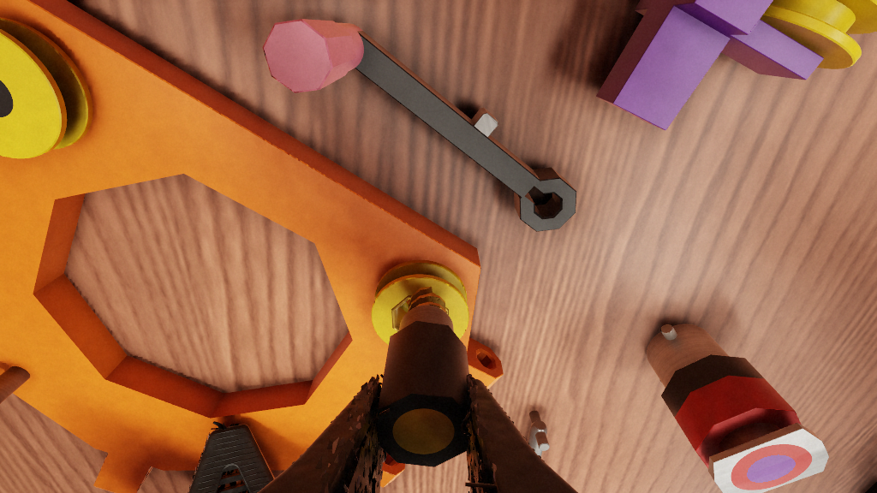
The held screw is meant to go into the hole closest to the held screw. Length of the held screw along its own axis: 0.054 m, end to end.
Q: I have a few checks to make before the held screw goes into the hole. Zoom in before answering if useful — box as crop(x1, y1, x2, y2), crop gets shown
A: crop(320, 210, 560, 450)
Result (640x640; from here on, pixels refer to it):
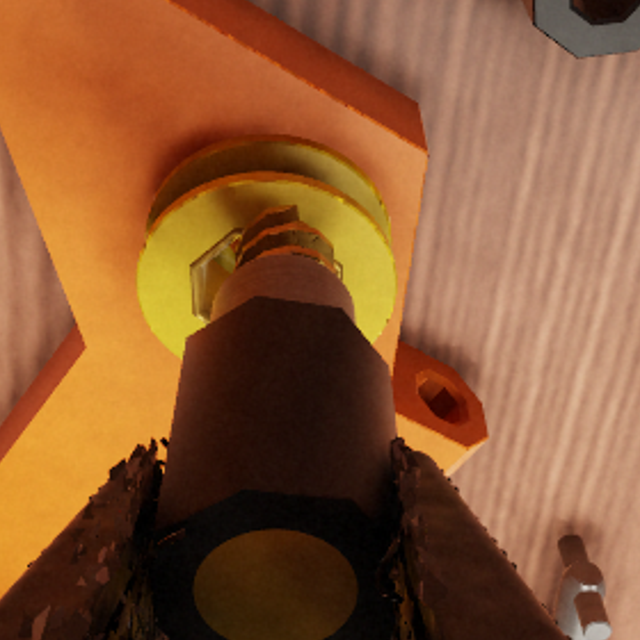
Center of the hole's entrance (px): (266, 291)
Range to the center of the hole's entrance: 14.0 cm
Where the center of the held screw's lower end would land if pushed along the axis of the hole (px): (285, 239)
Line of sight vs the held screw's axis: 31°
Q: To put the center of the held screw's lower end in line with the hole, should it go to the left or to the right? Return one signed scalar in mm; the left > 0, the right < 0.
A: 2
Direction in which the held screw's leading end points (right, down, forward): [-0.01, -0.39, 0.92]
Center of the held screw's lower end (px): (285, 243)
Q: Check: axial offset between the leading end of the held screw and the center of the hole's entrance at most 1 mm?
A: Yes
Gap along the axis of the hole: 1 mm
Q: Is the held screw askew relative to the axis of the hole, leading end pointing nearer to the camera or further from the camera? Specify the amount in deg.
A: 6° further
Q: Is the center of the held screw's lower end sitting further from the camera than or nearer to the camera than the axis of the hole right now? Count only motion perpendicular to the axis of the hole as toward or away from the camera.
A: Nearer
